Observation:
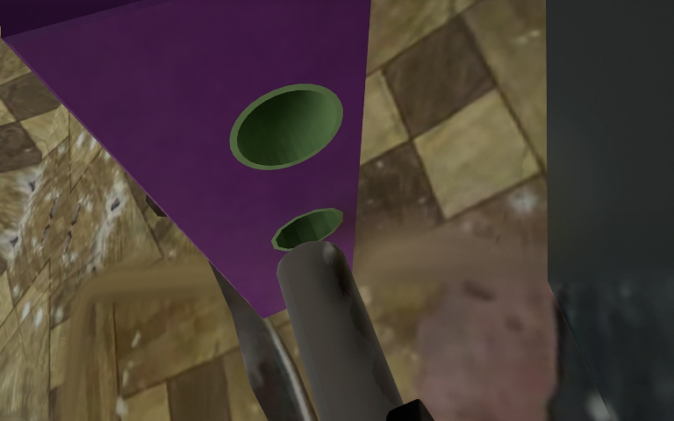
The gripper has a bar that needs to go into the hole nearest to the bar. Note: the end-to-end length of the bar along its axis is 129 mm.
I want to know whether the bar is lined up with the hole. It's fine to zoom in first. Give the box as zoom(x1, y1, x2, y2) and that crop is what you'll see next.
zoom(150, 71, 500, 421)
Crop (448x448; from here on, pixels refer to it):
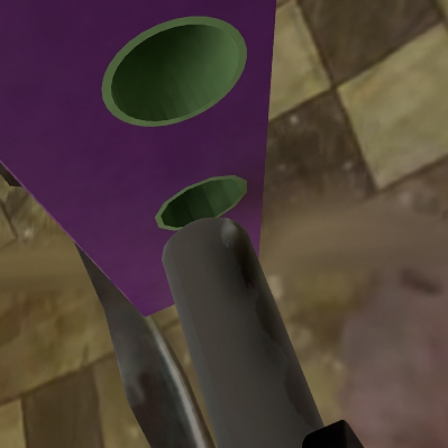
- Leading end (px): (197, 225)
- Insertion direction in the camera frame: [-0.40, -0.81, 0.42]
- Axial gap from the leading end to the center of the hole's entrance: 0.53 cm
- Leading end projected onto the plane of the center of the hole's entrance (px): (189, 205)
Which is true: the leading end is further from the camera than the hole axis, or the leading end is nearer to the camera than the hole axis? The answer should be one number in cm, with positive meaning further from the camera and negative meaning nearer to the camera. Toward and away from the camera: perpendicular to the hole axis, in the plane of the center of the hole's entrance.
-0.26
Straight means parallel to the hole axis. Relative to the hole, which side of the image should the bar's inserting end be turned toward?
Left
